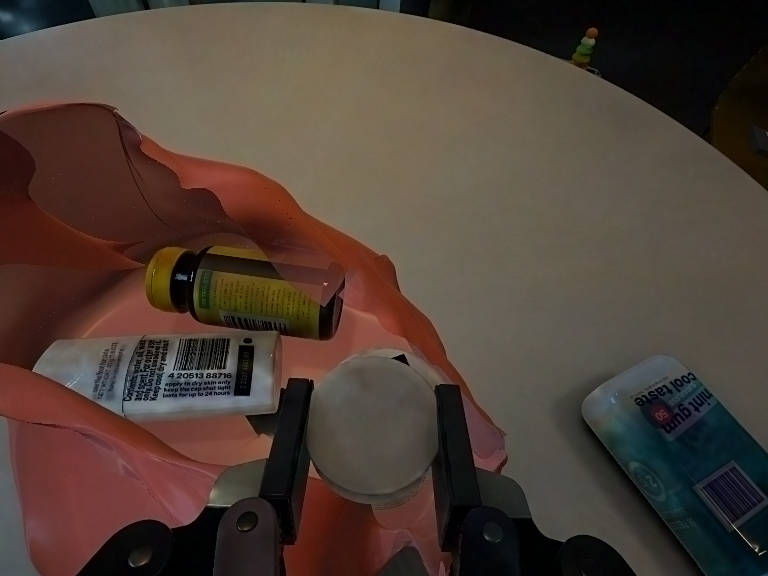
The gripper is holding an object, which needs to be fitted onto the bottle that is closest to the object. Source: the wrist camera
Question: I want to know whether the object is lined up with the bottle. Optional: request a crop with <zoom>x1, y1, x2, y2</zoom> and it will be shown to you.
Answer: <zoom>230, 236, 570, 576</zoom>
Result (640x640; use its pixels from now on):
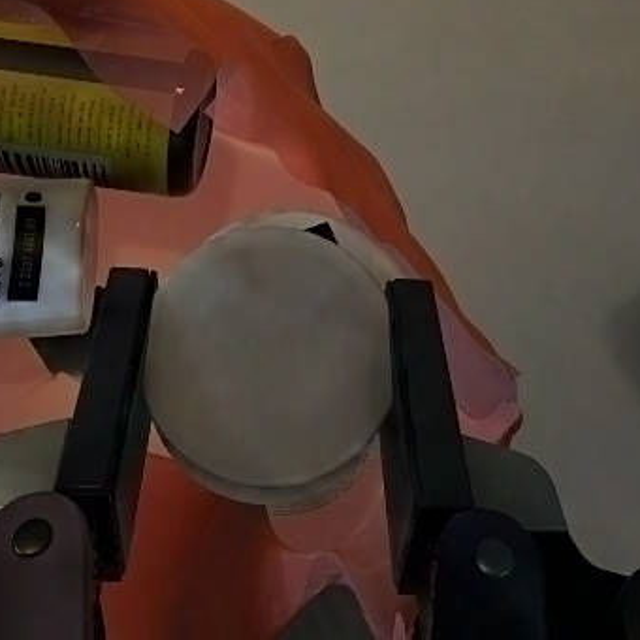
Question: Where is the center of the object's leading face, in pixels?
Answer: x=268, y=369
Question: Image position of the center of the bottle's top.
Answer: x=299, y=286
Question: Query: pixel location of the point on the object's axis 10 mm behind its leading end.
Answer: x=270, y=349
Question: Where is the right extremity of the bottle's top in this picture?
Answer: x=381, y=297
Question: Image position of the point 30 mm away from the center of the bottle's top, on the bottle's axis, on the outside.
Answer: x=311, y=213
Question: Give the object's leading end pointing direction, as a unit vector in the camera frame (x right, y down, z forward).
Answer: [-0.04, 0.59, 0.81]
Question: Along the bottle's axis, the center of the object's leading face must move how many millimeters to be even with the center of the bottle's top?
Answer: 12 mm
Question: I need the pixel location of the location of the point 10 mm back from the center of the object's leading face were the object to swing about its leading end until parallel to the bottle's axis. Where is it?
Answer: x=270, y=350
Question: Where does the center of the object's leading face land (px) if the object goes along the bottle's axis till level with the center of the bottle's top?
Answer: x=266, y=390
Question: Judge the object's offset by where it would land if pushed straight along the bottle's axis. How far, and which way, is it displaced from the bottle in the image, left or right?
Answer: 3 mm left
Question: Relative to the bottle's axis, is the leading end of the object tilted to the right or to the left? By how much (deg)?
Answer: 1° right
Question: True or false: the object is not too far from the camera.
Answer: True
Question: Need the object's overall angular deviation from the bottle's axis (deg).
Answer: 1
